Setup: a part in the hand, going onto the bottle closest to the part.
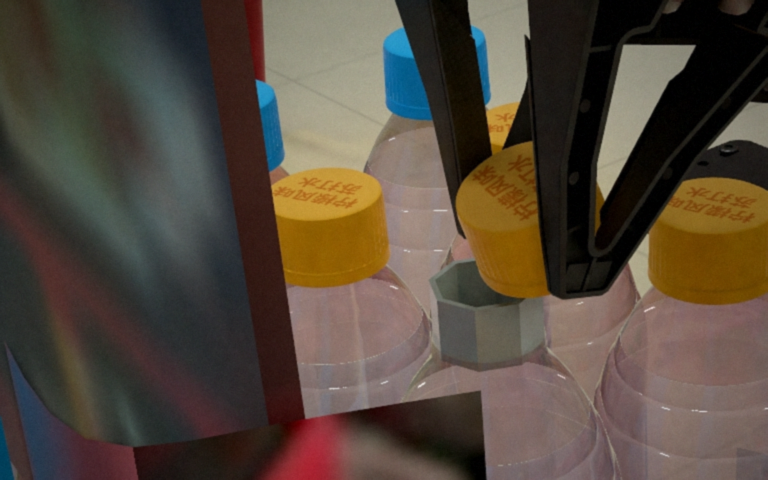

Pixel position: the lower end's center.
[546, 247]
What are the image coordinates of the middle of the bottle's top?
[484, 281]
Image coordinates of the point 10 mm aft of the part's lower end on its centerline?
[533, 213]
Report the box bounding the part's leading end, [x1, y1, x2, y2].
[478, 199, 615, 297]
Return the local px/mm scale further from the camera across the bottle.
2.1
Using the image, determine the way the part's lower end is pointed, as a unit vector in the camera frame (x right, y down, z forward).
[0.35, 0.72, 0.59]
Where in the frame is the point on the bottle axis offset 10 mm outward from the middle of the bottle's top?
[482, 242]
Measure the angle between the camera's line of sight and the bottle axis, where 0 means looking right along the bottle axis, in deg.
61
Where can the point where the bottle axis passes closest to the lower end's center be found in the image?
[482, 240]
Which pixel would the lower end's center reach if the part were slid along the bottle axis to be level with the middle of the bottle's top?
[548, 289]
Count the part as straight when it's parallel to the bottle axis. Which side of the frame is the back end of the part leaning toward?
Left
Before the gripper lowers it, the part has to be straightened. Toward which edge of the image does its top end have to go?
Right
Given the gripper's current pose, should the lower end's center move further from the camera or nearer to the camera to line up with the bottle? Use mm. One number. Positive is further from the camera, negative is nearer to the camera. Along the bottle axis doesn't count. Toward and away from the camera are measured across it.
5
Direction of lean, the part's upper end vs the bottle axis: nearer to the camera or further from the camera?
Nearer
